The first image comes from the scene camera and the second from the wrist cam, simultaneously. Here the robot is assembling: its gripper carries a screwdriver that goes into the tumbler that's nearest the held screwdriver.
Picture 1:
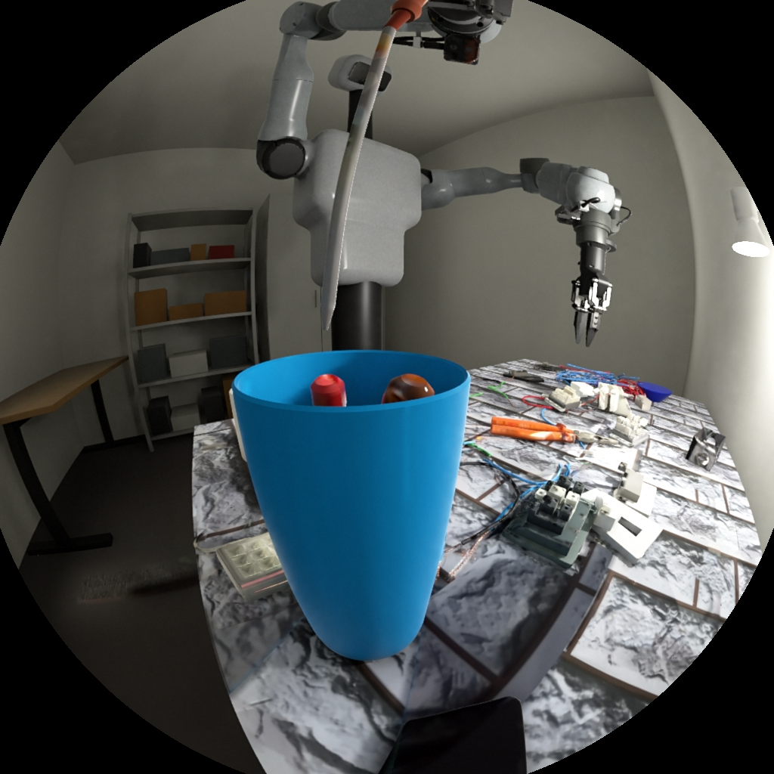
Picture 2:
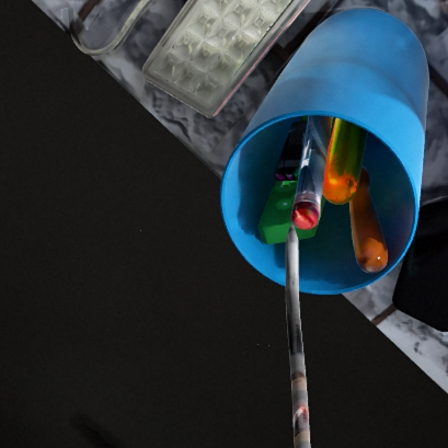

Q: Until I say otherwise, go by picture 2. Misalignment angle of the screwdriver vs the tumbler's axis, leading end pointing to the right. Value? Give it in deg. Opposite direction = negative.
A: -14.1
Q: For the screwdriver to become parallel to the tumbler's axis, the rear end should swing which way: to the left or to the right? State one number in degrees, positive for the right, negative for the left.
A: -14.1
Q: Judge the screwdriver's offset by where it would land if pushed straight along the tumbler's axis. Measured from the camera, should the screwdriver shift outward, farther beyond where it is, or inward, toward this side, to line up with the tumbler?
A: Inward
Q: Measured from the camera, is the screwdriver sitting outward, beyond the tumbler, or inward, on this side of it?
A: Outward
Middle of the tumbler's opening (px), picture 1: (350, 368)
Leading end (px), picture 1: (325, 329)
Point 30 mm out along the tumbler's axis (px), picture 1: (349, 283)
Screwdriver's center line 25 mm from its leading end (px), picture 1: (339, 259)
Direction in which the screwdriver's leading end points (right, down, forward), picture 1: [-0.23, 0.90, 0.36]
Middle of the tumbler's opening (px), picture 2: (317, 209)
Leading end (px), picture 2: (291, 226)
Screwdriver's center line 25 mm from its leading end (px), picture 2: (295, 259)
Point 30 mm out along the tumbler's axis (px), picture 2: (305, 242)
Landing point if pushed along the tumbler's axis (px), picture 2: (297, 211)
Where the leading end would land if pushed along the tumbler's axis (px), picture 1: (326, 368)
